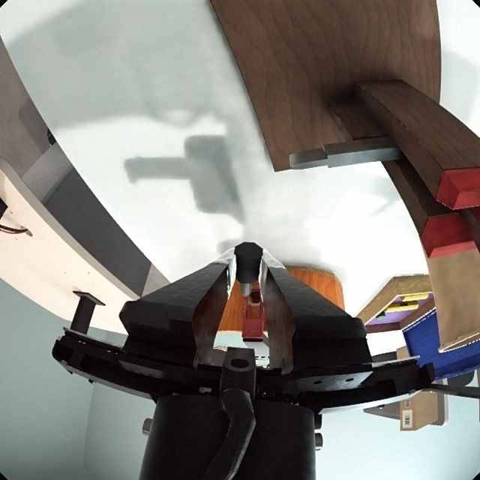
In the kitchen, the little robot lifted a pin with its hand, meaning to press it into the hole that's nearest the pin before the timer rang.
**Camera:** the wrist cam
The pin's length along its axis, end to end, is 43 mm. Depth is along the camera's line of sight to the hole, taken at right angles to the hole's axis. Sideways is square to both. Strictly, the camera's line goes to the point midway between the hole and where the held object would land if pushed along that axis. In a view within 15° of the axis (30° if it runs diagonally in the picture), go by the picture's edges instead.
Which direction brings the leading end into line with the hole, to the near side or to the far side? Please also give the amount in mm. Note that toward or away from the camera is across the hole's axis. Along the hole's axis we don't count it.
0.6 mm to the far side
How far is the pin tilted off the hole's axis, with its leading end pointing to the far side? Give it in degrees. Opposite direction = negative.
-3.5
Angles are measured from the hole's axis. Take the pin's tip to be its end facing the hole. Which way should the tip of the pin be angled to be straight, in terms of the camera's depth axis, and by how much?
Away from the camera, 3.5°
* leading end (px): (245, 294)
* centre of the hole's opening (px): (254, 303)
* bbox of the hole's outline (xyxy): [246, 289, 260, 318]
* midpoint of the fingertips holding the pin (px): (248, 252)
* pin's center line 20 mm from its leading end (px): (246, 275)
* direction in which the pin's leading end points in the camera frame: [-0.03, 0.76, 0.64]
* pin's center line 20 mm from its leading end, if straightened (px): (237, 281)
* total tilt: 19.8°
